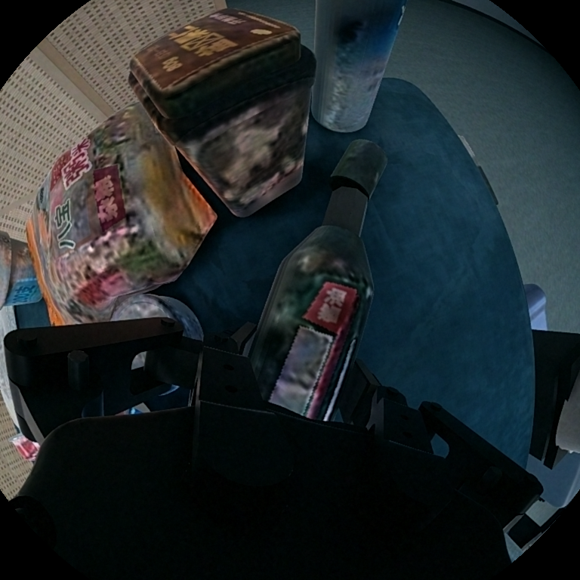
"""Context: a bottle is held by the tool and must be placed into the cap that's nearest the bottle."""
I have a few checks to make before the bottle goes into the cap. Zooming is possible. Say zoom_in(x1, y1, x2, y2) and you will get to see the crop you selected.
zoom_in(220, 160, 430, 370)
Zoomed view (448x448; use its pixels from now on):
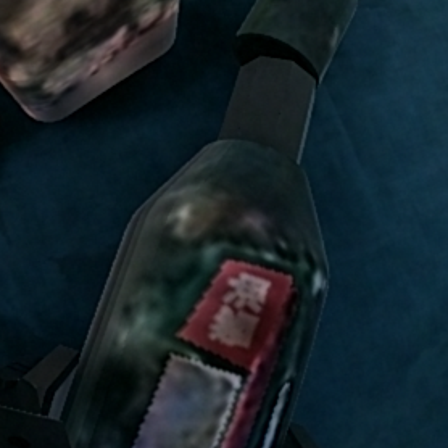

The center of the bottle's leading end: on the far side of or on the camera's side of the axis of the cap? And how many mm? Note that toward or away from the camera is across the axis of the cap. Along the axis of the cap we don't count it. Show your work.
Leading end at x=278, y=82, cap at x=274, y=64
Gap along the axis ≈ 5.3 mm
Pushed straight in, it lands at x=285, y=67
Its miss has a component of 2.6 px towards the camera
Scale that way ≈ 1.67 px/mm
Offset = 2.6 / 1.67 = 1.6 mm
Answer: 1.6 mm to the camera's side

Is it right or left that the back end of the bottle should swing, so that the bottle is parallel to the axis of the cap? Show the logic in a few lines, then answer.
Leading end at x=278, y=82
50 mm back along its center line: x=230, y=245
If it were straight, that would be at x=194, y=237
The difference has a component of 34.3 px right
At about 4.04 px/mm, that's 34.3 / 4.04 = 8.5 mm
Its back end leans asin(8.5 / 50) = 10° that way, so its leading end points left
Answer: left

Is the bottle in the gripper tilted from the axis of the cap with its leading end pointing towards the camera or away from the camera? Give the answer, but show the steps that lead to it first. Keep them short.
If it were straight, the bottle would be seen about 63° from end-on
It's seen about 53° from end-on
Its back end leans 63 - 53 = 10° towards the camera, so its leading end points away from the camera
Answer: away
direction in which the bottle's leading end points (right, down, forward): [0.32, -0.92, 0.21]
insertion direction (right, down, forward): [0.48, -0.87, 0.03]
